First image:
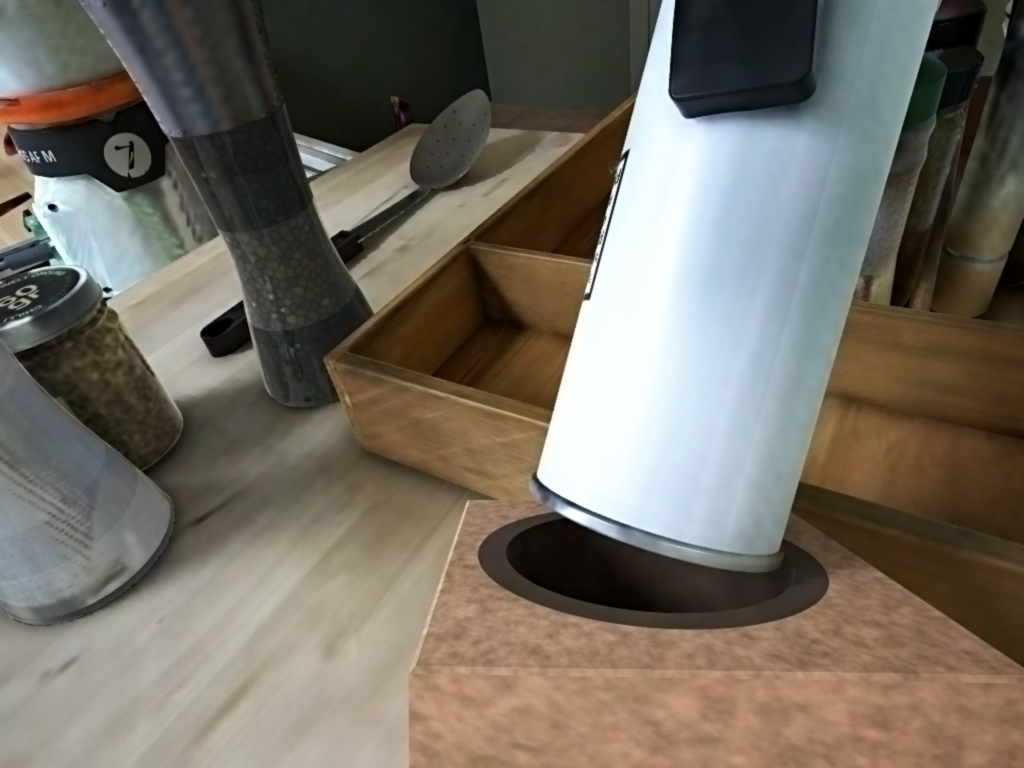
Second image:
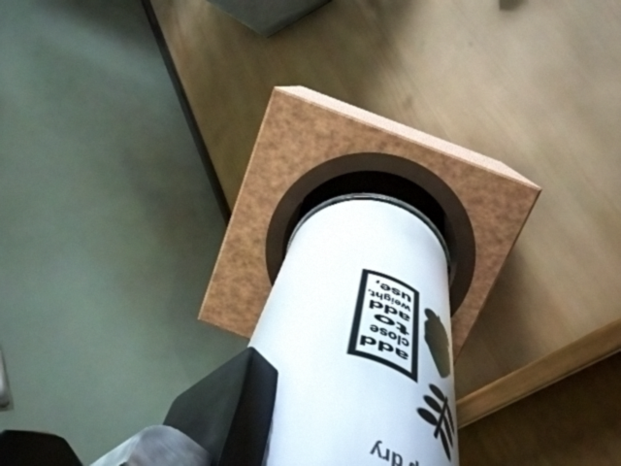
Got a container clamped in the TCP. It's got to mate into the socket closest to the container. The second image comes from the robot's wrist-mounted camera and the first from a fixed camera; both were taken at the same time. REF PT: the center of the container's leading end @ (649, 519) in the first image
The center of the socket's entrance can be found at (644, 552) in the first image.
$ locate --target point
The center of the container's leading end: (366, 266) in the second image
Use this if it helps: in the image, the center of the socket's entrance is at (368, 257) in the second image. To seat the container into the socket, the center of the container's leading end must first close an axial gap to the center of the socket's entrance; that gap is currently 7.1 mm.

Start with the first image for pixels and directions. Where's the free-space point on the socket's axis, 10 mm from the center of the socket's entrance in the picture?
(645, 505)
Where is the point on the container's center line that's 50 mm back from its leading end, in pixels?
(715, 281)
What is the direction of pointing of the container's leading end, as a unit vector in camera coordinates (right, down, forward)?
[-0.25, 0.97, 0.06]
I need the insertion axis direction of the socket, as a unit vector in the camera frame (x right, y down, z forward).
[-0.01, 1.00, 0.08]
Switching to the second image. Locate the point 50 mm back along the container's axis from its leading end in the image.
(346, 378)
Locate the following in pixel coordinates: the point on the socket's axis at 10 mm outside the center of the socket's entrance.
(367, 267)
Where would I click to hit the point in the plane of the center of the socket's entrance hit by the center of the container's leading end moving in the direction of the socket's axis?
(367, 259)
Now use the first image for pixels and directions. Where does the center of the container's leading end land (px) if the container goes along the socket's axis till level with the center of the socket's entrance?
(648, 552)
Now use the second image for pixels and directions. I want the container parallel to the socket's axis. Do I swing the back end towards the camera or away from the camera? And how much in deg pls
towards, 14°
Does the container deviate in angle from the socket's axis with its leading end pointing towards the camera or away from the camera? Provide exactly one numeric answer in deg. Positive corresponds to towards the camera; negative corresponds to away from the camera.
14
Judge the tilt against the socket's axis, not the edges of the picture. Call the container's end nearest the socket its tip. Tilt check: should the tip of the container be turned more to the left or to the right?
left
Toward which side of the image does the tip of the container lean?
Right
